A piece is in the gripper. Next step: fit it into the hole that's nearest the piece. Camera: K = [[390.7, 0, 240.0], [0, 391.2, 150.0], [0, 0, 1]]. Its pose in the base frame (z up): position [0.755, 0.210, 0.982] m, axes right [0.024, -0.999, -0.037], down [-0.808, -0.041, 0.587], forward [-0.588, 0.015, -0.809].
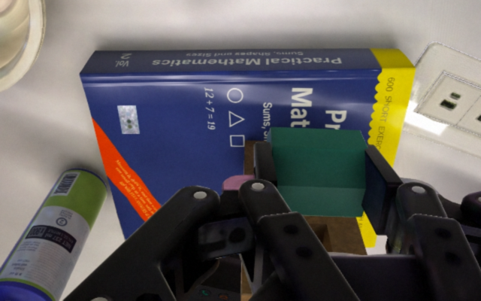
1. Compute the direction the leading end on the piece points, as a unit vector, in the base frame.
[-1.00, 0.01, 0.02]

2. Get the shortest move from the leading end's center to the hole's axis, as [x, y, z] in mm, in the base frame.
[0.0, 0.0, -9.6]

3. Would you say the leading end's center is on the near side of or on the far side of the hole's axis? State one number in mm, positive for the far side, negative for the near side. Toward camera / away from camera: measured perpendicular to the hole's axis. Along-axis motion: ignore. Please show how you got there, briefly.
Leading end at (306, 204), hole at (295, 249)
Gap along the axis ≈ 43.9 mm
Pushed straight in, it lands at (296, 262)
Its miss has a component of 13.3 px to the near side
Scale that way ≈ 1.42 px/mm
Offset = 13.3 / 1.42 = 9.4 mm
Final answer: -9.4

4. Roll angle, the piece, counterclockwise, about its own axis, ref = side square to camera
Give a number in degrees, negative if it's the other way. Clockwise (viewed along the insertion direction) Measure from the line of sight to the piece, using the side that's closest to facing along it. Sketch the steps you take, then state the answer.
Across its leading end, its midline runs from (264, 202) to (347, 205)
Square to the camera, that would run from (265, 195) to (348, 212)
So it's rolled about 14° counterclockwise
Final answer: 14

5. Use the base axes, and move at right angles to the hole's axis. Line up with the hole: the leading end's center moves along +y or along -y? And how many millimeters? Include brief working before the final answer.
Move right ≈ -1.9 mm, along [0.00, -0.98, 0.20]
Move to the far side ≈ 9.4 mm, along [0.00, -0.20, -0.98]
y: -1.9 × -0.98 + 9.4 × -0.2 = 0.0 mm
Final answer: 0.0 mm

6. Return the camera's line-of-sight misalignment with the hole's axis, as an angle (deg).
41°

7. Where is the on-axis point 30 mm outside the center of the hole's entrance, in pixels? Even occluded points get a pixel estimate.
(301, 210)

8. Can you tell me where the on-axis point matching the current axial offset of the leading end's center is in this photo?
(304, 190)

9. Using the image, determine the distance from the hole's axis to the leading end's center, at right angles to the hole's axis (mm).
9.6 mm
